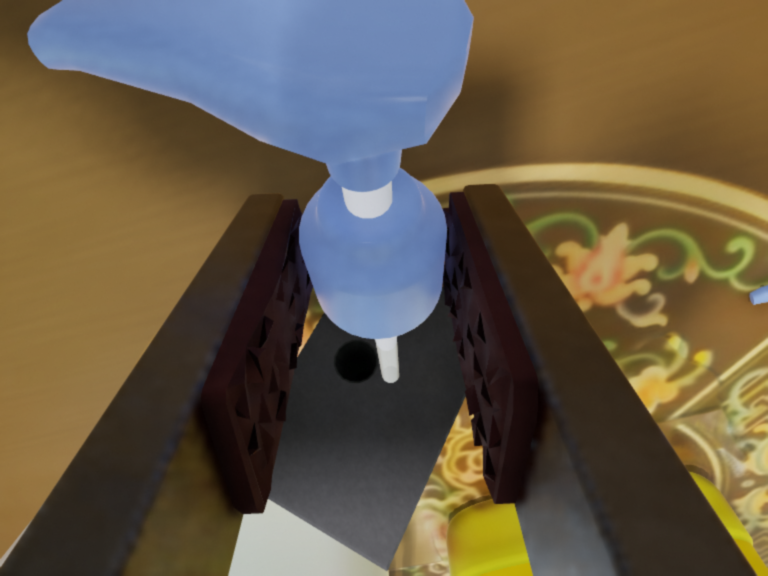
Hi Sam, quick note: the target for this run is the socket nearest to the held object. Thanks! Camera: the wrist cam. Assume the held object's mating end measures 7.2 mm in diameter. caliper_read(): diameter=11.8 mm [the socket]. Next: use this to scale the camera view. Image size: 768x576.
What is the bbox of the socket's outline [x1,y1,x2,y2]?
[335, 341, 376, 381]
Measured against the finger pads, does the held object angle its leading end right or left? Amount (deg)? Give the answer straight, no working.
right, 1°
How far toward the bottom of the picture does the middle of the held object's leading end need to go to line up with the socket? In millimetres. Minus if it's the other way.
-5
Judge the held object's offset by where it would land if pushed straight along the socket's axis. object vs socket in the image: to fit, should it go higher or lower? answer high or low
high
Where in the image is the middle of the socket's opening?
(356, 361)
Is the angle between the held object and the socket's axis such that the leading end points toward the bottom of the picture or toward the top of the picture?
down
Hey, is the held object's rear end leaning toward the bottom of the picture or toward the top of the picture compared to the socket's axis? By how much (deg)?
up, 2°
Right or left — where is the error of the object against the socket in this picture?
Right
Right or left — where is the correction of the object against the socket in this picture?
Left
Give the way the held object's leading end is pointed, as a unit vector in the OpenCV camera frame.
[0.05, 0.43, 0.90]
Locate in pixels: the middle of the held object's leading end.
(390, 374)
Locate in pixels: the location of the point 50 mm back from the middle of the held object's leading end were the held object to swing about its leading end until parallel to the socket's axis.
(382, 306)
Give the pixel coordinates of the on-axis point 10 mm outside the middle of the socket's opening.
(352, 351)
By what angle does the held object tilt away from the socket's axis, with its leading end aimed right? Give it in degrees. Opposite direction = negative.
0
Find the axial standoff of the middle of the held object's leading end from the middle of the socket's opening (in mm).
4 mm
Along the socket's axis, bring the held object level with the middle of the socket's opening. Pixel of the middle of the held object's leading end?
(391, 377)
